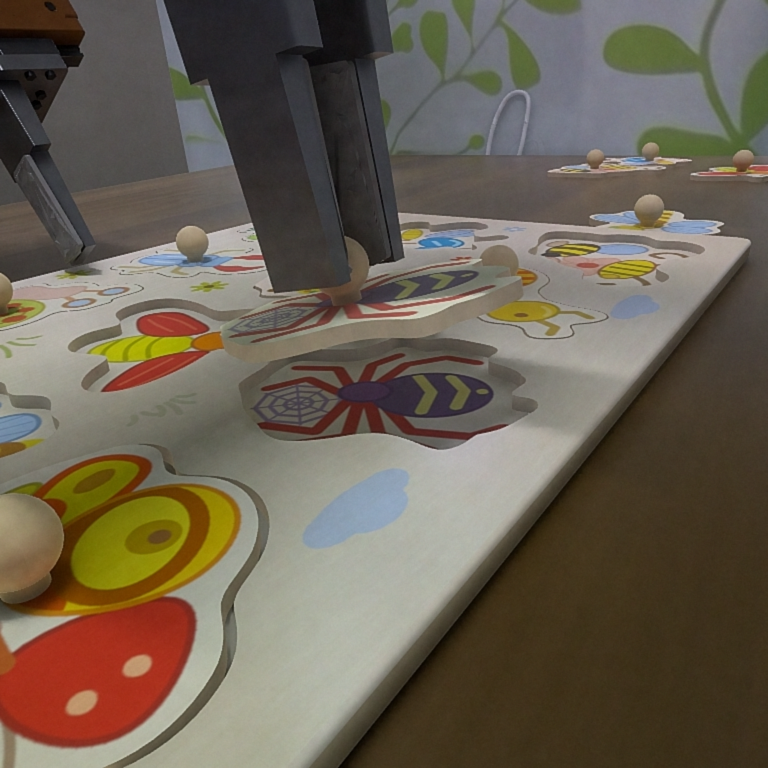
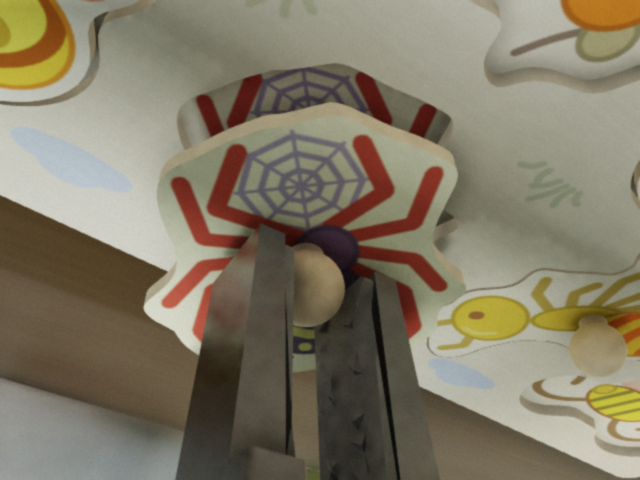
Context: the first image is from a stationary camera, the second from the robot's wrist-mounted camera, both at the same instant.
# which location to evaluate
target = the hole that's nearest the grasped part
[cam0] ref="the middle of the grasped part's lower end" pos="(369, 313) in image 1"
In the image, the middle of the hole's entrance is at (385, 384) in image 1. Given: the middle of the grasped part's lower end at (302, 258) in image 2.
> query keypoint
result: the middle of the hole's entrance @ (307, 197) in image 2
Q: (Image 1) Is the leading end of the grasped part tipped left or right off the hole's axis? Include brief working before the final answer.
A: Leading end at (369, 313)
10 mm back along its center line: (359, 266)
If it were straight, that would be at (367, 266)
The difference has a component of 7.9 px left
At about 4.86 px/mm, that's 7.9 / 4.86 = 1.6 mm
Its tail end leans asin(1.6 / 10) = 9° that way, so its leading end points right
Final answer: right
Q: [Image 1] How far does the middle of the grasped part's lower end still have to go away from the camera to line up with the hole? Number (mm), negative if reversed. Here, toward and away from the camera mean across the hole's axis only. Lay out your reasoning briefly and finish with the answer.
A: Image 1: leading end at (369, 313), hole at (385, 384)
Image 2: leading end at (302, 258), hole at (307, 197)
Let g be the gap along the axis, d the offset away from image 1's camera, and s the offset to the right in image 1
s ≈ -2.4 mm
In image 1 it looks 15.2 mm out along the axis: 0.91 g + 0.41 d = 15.2
In image 2 it looks 0.3 mm across the axis (right is positive): 1.0 d + 0.07 s = 0.3
Solving: g = 16.5 mm, d = 0.5 mm
Final answer: -0.5
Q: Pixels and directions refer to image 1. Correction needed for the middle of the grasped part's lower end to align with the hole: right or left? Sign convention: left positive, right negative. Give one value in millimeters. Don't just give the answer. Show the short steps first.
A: Leading end at (369, 313), hole at (385, 384)
Gap along the axis ≈ 16.5 mm
Pushed straight in, it lands at (374, 384)
Its miss has a component of 11.0 px left
Scale that way ≈ 4.51 px/mm
Offset = 11.0 / 4.51 = 2.4 mm
Final answer: -2.4
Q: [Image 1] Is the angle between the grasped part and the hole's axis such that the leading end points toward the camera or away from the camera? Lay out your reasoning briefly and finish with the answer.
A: Leading end at (369, 313)
10 mm back along its center line: (359, 266)
If it were straight, that would be at (367, 266)
The difference has a component of 1.3 px away from the camera
At about 1.21 px/mm, that's 1.3 / 1.21 = 1.1 mm
Its tail end leans asin(1.1 / 10) = 6° that way, so its leading end points toward the camera
Final answer: toward
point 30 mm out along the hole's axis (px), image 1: (378, 249)
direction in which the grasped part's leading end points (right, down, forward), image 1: [0.21, 0.93, 0.31]
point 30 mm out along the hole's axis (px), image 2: (291, 331)
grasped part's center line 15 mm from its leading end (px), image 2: (303, 324)
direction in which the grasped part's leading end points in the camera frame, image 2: [-0.03, -0.70, 0.72]
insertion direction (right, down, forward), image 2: [0.08, -0.80, 0.59]
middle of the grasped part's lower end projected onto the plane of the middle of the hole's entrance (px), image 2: (310, 189)
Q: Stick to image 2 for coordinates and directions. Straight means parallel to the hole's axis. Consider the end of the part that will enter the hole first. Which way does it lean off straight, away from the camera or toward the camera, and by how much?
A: Away from the camera, 10°
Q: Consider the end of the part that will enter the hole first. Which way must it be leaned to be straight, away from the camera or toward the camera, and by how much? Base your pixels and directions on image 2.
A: Toward the camera, 10°
